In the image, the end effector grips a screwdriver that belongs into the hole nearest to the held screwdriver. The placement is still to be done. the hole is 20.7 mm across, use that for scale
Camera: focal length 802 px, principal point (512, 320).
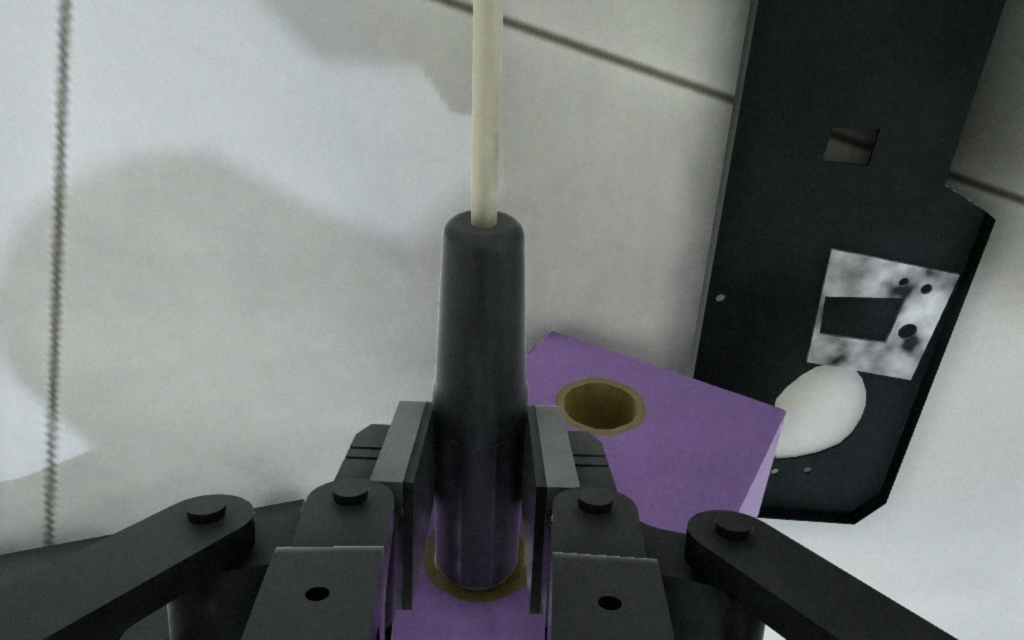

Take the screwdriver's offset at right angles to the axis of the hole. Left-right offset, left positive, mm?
1 mm
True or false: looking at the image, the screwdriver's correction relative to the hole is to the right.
True
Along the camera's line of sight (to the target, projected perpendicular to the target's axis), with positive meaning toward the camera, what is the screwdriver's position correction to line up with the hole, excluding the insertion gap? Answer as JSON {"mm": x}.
{"mm": -3}
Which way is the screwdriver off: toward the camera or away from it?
Toward the camera, 3 mm.
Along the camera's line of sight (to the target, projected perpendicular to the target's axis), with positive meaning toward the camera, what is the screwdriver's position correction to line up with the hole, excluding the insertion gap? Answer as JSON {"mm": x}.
{"mm": -3}
